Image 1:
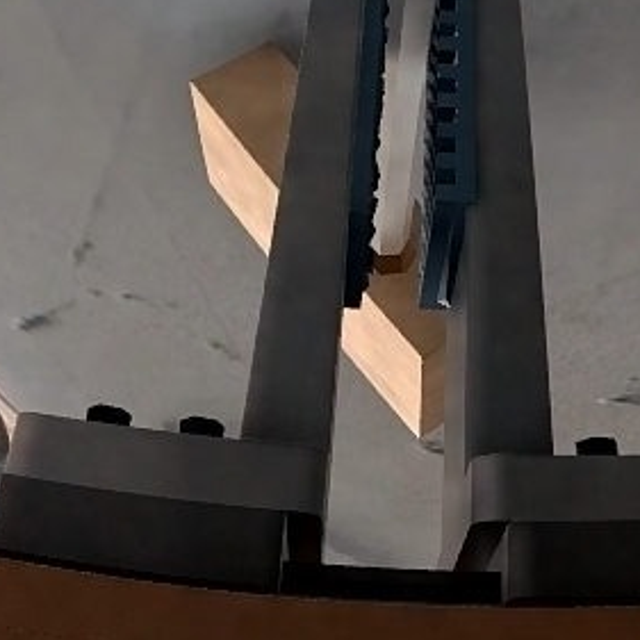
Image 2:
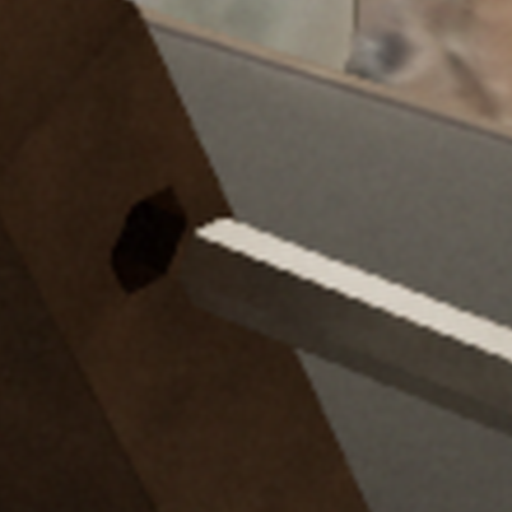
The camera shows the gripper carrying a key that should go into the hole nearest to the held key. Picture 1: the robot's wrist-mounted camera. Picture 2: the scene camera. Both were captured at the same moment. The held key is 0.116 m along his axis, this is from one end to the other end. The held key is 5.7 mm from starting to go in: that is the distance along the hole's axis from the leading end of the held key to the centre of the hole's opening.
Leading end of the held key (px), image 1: (388, 238)
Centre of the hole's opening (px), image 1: (391, 254)
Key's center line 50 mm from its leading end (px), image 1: (403, 68)
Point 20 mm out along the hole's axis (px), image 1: (390, 190)
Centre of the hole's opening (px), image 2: (149, 240)
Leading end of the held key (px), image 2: (209, 261)
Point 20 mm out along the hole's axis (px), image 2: (348, 334)
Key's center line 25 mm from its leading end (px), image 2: (457, 363)
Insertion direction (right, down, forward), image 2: [-0.78, -0.37, 0.50]
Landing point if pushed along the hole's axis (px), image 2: (153, 235)
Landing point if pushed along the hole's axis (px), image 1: (388, 256)
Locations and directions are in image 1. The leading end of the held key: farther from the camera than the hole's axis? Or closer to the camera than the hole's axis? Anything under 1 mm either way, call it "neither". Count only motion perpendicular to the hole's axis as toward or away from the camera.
neither
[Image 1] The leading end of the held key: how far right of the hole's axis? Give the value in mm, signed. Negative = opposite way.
-0.5
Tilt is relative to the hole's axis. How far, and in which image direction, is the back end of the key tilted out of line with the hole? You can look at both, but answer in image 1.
3° to the right
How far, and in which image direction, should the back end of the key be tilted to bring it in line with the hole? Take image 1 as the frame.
3° to the left
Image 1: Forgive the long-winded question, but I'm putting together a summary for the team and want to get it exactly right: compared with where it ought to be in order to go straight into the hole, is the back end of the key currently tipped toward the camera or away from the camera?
Toward
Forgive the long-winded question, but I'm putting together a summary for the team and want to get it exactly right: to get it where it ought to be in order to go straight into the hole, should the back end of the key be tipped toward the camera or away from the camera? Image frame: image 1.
Away
